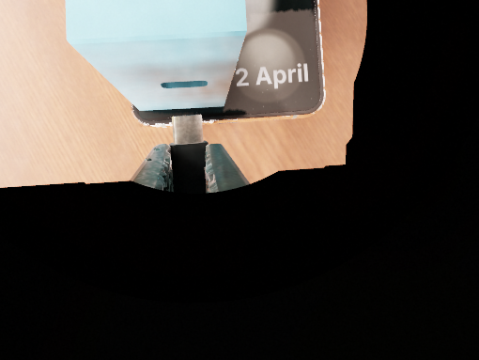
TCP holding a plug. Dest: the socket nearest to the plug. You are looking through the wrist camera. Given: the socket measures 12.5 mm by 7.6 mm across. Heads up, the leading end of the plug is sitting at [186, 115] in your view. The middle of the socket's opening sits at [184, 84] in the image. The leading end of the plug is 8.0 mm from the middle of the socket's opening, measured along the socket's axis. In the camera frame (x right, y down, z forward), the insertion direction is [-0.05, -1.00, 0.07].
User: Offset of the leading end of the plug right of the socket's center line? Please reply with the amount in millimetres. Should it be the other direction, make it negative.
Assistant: +0.2
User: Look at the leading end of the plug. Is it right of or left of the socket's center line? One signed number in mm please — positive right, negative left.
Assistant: +0.2
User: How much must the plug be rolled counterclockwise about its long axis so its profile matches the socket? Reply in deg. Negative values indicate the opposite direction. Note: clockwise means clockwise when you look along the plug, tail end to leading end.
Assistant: +10
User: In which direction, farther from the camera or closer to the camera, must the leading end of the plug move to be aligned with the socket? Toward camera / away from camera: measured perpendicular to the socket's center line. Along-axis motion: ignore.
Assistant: closer
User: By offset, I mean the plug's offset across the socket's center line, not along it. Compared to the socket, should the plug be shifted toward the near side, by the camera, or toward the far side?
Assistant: Toward the near side, 2.0 mm.
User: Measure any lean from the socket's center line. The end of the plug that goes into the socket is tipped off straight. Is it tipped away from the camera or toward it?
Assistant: toward
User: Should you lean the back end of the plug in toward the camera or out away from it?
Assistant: toward
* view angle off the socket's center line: 78°
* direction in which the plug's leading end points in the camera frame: [-0.06, -0.99, -0.15]
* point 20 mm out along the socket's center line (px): [187, 159]
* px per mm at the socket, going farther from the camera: 0.8
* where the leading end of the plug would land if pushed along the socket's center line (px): [185, 86]
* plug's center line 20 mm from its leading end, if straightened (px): [190, 189]
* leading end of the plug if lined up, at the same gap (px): [185, 114]
